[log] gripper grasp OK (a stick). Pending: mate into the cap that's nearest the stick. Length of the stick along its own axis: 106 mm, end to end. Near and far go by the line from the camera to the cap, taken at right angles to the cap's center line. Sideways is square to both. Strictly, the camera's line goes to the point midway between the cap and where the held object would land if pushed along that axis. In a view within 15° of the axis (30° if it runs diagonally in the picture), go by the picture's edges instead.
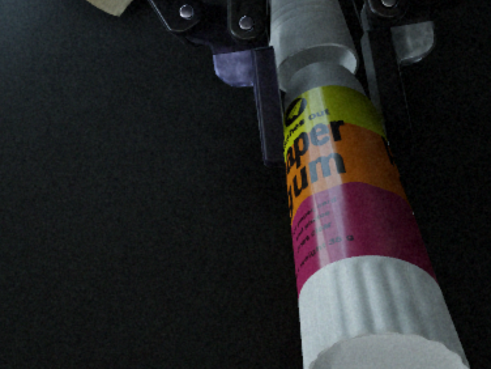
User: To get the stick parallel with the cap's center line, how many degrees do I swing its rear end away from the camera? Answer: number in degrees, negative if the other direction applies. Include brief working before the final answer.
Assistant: If it were straight, the stick would be seen about 55° from end-on
It's seen about 32° from end-on
Its rear end leans 55 - 32 = 23° toward the camera, so its leading end points away from the camera
=> +23

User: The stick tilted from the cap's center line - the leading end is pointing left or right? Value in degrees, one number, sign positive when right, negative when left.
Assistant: +2
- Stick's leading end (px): x=321, y=91
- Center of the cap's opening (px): x=316, y=71
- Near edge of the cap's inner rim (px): x=309, y=47
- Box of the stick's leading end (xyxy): [286, 61, 358, 120]
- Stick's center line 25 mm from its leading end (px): x=331, y=133
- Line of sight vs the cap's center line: 53°
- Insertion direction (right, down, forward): [-0.04, -0.78, 0.63]
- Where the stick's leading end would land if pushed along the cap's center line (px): x=315, y=70
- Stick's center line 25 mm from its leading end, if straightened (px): x=340, y=153
